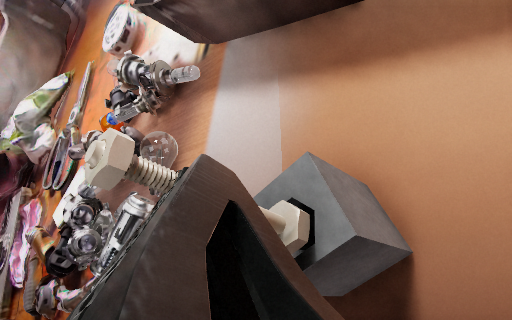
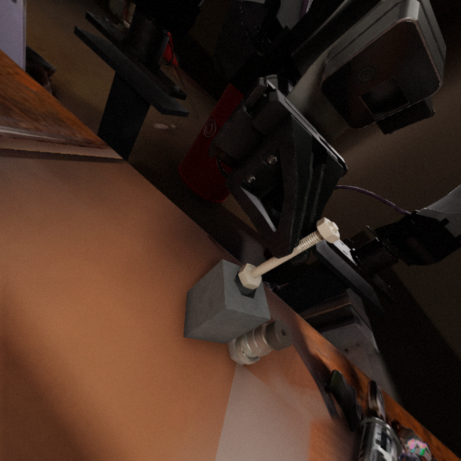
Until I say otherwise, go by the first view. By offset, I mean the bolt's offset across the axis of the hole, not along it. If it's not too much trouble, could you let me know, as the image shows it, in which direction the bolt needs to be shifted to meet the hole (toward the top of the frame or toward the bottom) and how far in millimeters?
Toward the top of the frame, 0.8 mm

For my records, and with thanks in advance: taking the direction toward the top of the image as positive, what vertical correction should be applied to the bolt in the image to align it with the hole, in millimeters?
+0.8 mm

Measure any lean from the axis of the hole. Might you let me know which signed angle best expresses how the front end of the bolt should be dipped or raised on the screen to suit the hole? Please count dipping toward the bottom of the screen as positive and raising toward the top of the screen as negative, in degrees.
-5°

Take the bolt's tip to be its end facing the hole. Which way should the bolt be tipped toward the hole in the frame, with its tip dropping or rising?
rising

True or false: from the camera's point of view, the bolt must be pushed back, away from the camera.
True

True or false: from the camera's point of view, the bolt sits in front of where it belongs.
True

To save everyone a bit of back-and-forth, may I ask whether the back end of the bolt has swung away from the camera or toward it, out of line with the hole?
Away

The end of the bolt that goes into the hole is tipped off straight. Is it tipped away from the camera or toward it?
toward

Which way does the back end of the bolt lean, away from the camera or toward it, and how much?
Away from the camera, 4 degrees.
